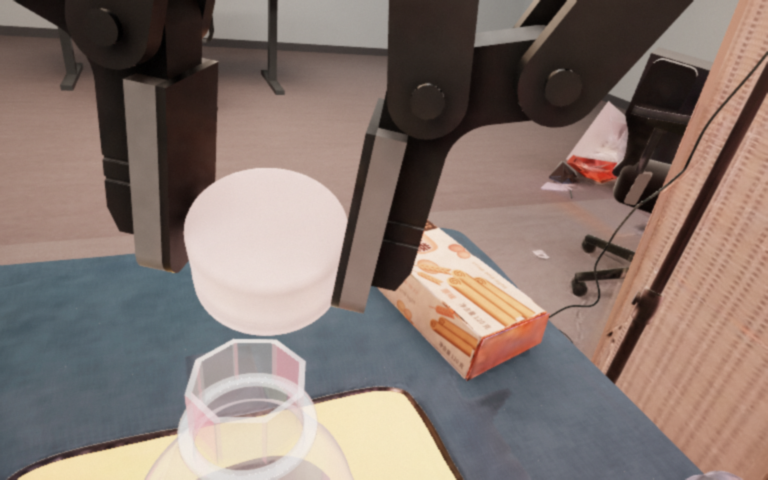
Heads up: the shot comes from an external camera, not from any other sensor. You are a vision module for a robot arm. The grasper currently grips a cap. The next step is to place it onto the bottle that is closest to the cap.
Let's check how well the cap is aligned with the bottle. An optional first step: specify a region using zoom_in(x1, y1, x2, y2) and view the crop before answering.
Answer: zoom_in(60, 140, 400, 480)
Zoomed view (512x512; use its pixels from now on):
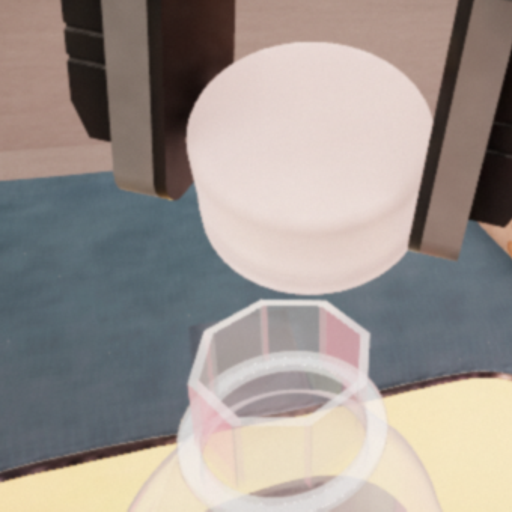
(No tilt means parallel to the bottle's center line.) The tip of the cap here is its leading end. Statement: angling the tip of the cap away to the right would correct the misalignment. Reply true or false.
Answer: false
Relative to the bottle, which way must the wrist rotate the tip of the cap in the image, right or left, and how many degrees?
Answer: Left, 2 degrees
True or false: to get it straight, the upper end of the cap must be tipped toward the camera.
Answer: False
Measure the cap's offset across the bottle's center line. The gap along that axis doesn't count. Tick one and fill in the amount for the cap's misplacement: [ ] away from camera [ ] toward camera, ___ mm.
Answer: Away from camera, 11.0 mm
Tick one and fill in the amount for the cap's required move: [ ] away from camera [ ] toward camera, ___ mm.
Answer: Toward camera, 11.0 mm
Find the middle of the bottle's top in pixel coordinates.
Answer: (283, 356)
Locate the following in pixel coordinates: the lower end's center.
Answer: (316, 197)
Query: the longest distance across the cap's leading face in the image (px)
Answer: 224 px
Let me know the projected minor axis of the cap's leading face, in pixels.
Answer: 180 px
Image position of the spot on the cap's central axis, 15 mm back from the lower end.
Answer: (314, 132)
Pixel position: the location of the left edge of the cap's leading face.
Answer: (201, 201)
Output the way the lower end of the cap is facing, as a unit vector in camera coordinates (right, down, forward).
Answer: [-0.16, 0.61, 0.77]
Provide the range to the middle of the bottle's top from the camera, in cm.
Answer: 11.8 cm
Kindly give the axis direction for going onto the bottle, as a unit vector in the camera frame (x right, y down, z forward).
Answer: [-0.12, 0.86, 0.50]
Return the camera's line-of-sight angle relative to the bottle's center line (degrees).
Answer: 44 degrees
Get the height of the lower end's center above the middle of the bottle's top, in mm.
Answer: 20.7 mm
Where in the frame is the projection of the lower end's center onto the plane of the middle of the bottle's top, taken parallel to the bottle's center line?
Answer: (315, 303)
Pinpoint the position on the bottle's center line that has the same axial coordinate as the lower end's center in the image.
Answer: (281, 244)
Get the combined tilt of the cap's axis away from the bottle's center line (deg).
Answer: 21 degrees
